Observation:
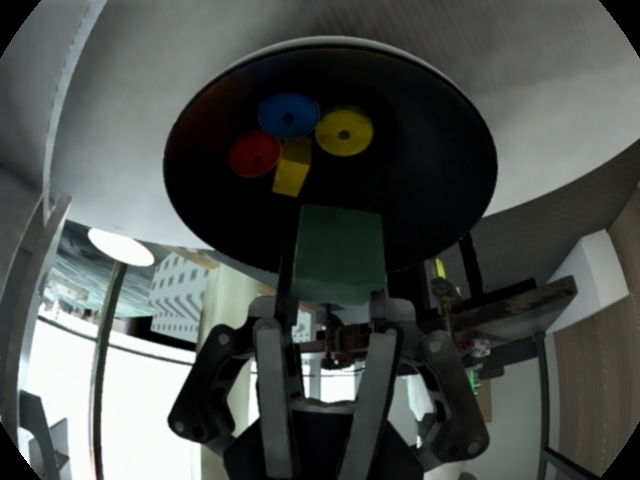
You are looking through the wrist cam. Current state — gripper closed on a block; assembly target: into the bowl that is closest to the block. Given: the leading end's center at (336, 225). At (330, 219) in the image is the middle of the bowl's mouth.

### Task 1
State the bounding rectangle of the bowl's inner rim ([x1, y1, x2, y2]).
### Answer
[166, 50, 494, 279]

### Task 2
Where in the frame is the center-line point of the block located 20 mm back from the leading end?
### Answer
(335, 261)

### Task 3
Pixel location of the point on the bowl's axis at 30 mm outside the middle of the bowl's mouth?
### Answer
(330, 274)

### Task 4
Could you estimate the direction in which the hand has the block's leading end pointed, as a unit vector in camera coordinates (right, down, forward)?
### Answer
[0.06, -0.86, 0.50]

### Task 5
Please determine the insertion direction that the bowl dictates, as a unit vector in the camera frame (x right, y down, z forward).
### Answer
[0.02, -0.87, 0.50]

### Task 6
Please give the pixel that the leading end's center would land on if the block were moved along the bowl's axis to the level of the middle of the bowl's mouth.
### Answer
(336, 219)

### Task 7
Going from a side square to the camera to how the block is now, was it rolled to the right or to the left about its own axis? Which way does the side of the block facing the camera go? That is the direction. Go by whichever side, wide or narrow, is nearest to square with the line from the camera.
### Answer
right

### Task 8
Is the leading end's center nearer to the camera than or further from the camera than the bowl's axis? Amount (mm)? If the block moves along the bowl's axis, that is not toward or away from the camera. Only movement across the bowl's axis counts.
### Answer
0.6 mm further

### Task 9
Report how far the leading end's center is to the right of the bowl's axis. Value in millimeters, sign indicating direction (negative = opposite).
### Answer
2.8

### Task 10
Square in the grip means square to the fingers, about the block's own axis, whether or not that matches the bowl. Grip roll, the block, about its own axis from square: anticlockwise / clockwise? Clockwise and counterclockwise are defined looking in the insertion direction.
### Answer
clockwise

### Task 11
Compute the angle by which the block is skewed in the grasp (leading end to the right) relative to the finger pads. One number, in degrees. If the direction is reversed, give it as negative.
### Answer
0

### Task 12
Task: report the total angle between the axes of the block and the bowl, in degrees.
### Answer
2
